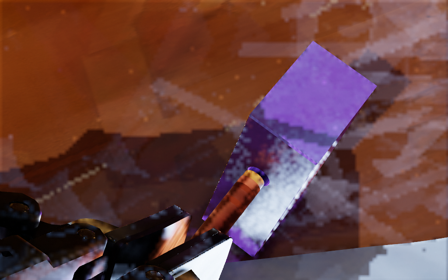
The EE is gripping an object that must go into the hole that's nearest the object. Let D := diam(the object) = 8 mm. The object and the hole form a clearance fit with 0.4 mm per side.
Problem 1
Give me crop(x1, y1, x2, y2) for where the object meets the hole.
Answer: crop(170, 130, 280, 240)
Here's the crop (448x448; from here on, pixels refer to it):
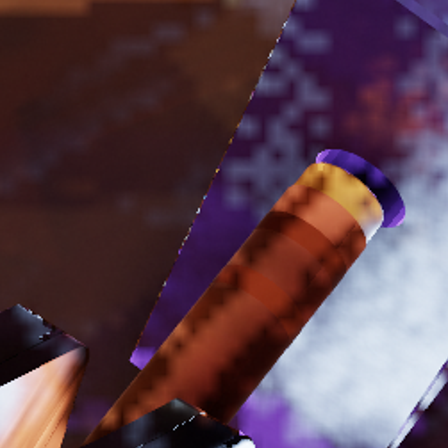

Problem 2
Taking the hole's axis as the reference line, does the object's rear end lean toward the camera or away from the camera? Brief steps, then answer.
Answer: If it were straight, the object would be seen about 61° from end-on
It's seen about 65° from end-on
Its rear end leans 65 - 61 = 4° away from the camera, so its leading end points toward the camera
Answer: Away

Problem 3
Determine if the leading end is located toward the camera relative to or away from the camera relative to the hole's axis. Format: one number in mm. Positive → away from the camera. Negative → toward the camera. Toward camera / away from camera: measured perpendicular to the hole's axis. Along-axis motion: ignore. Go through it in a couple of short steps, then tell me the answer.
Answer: Leading end at (346, 192), hole at (360, 188)
Gap along the axis ≈ 2.2 mm
Pushed straight in, it lands at (361, 174)
Its miss has a component of 11.4 px toward the camera
Scale that way ≈ 5.87 px/mm
Offset = 11.4 / 5.87 = 1.9 mm
Answer: -1.9

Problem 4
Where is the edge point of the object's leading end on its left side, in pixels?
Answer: (310, 164)

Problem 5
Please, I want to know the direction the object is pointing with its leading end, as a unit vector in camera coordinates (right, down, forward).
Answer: [0.58, -0.69, 0.43]

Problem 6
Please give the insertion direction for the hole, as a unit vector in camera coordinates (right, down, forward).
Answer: [0.57, -0.66, 0.49]

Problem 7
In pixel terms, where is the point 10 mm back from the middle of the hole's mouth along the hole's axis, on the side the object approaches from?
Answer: (292, 272)

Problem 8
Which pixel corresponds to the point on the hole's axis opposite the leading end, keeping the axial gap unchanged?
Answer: (345, 206)

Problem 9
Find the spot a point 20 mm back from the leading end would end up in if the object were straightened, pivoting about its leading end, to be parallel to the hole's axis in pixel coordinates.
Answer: (206, 365)
